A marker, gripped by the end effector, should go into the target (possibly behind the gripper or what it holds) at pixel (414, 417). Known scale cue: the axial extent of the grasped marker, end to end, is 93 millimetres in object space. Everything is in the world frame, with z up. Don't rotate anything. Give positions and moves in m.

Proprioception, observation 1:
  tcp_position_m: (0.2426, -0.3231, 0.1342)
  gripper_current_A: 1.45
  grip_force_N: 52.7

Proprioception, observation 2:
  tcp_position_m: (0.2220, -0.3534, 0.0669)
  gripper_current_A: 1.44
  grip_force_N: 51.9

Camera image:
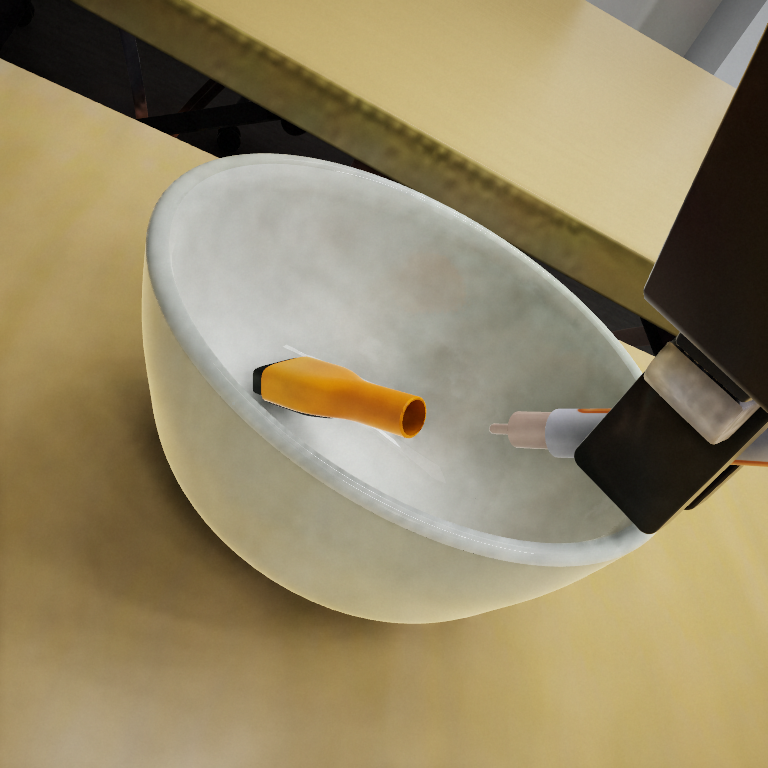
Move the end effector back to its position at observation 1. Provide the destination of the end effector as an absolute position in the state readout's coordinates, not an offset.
(0.2426, -0.3231, 0.1342)
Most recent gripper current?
1.44 A
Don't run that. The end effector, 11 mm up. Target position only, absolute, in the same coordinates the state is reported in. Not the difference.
(0.2220, -0.3534, 0.0779)
